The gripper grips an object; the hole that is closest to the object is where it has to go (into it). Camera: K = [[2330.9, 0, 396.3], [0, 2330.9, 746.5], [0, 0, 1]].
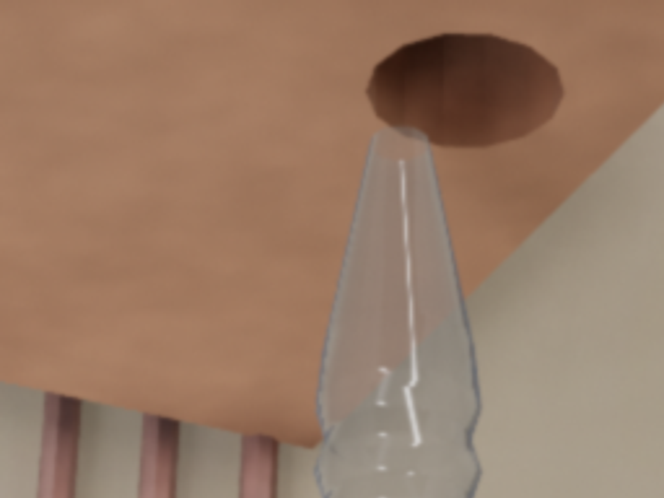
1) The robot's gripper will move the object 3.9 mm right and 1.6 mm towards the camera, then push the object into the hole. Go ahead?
Yes. It's already straight, so go ahead.

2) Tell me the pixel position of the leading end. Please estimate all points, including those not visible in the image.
[399, 143]

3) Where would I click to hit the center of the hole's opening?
[465, 92]

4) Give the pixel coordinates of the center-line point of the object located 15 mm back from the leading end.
[398, 363]

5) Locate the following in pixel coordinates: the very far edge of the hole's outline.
[462, 147]

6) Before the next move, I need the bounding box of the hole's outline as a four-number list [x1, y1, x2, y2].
[367, 33, 563, 147]

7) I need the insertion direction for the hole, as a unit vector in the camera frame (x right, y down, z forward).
[0.02, -0.95, 0.31]

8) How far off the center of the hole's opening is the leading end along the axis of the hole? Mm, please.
2.5 mm

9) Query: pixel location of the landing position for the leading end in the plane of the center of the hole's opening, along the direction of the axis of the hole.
[400, 107]
